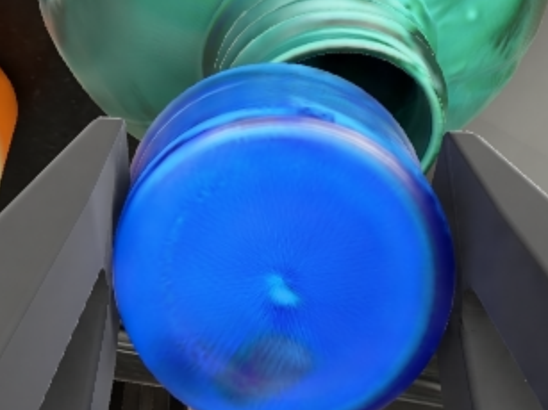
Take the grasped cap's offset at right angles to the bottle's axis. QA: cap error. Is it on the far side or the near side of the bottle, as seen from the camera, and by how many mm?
Far side, 1.6 mm
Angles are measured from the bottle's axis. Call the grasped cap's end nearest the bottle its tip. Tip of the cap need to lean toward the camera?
Yes
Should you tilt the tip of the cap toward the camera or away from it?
toward
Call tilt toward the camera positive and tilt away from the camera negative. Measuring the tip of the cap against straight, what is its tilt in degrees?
-21°
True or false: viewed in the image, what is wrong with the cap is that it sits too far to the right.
False
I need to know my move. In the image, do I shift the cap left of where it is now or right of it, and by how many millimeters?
Right of it, 9.2 mm
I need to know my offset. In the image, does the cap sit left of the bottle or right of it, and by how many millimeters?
Left of it, 9.2 mm
